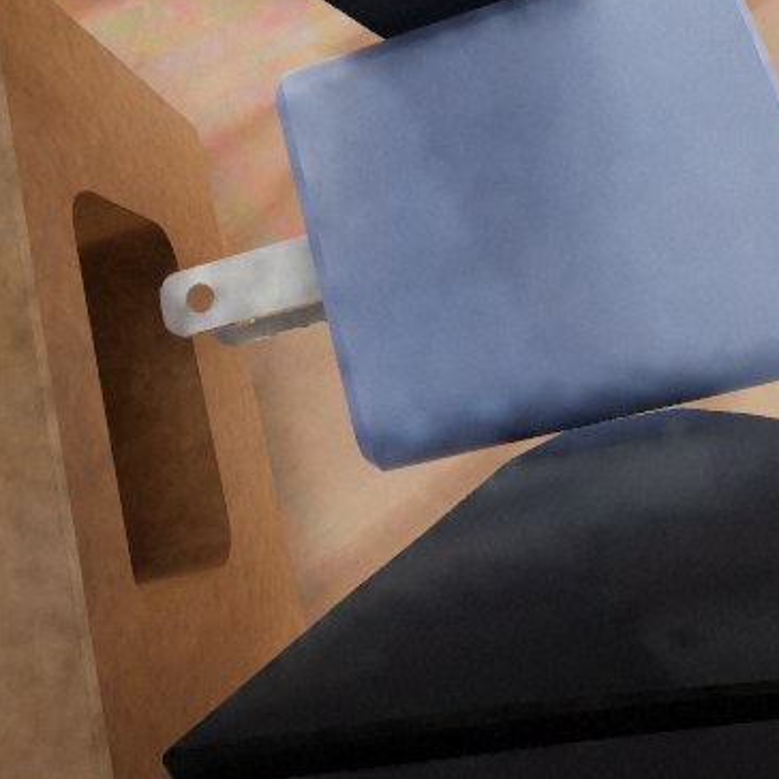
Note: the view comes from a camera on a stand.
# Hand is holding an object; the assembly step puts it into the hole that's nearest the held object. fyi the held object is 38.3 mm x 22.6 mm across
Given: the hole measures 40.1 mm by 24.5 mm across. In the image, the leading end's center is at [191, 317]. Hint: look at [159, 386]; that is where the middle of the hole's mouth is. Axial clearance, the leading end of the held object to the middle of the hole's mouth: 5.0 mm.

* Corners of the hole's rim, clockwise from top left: [64, 178], [170, 229], [236, 556], [142, 630]
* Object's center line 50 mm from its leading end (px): [680, 179]

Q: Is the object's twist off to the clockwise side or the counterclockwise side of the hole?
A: clockwise
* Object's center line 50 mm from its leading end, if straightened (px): [679, 181]

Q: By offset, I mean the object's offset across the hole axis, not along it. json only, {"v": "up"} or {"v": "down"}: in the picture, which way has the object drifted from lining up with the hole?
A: {"v": "up"}
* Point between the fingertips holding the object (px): [532, 230]
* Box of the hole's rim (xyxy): [64, 178, 236, 630]
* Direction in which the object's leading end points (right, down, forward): [-0.95, 0.27, 0.16]
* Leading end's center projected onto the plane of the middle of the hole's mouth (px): [147, 329]

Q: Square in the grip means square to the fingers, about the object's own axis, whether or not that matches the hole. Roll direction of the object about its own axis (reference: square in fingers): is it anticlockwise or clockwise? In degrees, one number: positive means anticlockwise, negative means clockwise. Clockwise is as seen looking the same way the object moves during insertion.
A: -1
